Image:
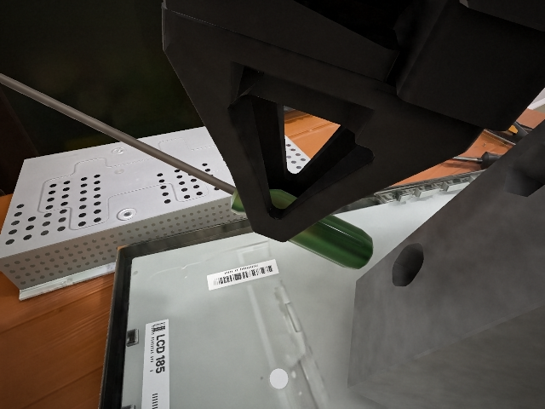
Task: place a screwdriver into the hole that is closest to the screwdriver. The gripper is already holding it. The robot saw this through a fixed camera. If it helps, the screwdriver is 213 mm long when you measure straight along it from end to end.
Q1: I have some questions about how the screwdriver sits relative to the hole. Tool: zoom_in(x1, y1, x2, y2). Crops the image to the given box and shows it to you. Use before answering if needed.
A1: zoom_in(240, 160, 450, 370)
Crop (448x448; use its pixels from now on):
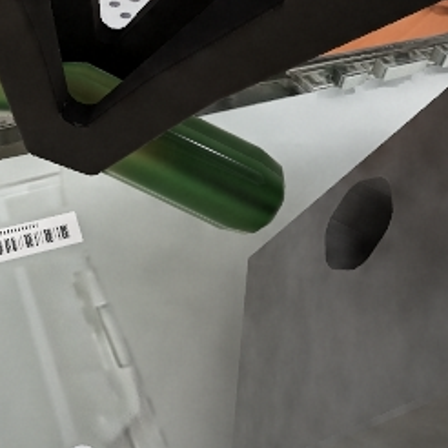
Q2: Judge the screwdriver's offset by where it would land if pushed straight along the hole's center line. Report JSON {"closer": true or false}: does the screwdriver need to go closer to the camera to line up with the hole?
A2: {"closer": false}
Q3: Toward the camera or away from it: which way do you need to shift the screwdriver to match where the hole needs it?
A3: Away
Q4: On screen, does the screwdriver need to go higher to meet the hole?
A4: Yes
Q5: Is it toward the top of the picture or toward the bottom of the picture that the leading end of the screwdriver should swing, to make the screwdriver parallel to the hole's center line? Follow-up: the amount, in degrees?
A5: 1 degree down
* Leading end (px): [274, 205]
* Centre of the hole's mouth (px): [356, 223]
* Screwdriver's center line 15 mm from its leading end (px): [206, 172]
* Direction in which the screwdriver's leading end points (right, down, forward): [0.90, 0.43, 0.02]
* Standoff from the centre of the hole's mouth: 19 mm
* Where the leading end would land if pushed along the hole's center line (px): [357, 246]
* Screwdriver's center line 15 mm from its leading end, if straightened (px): [207, 171]
